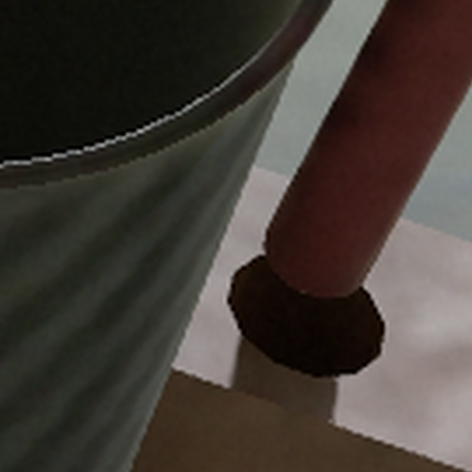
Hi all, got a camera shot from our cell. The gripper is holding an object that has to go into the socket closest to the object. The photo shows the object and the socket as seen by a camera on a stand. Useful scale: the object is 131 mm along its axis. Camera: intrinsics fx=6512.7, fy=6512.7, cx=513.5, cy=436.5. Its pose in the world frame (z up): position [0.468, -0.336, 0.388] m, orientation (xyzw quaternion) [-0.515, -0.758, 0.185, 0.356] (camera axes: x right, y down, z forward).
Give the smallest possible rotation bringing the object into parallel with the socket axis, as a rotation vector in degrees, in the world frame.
[1, -1, 0]
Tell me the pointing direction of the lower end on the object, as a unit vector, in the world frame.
[-0.01, -0.02, -1.00]
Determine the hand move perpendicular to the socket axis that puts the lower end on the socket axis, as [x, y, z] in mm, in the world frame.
[4.1, 1.2, 0.0]
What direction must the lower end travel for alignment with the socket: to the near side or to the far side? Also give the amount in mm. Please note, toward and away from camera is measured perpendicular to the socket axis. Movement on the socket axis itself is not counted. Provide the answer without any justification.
near side, 4.0 mm
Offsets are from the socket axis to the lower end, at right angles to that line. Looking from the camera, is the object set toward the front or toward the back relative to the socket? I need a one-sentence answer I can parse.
It is set toward the back.
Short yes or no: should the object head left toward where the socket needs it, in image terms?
No
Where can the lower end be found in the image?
[310, 264]
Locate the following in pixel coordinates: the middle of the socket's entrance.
[306, 314]
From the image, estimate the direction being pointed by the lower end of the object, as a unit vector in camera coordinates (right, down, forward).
[-0.37, 0.63, 0.68]
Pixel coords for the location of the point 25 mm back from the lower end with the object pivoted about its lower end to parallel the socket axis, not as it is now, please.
[417, 46]
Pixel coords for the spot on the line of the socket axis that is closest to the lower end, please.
[311, 304]
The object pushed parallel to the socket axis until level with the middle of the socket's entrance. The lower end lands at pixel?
[305, 275]
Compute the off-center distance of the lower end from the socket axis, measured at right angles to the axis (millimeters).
4.3 mm
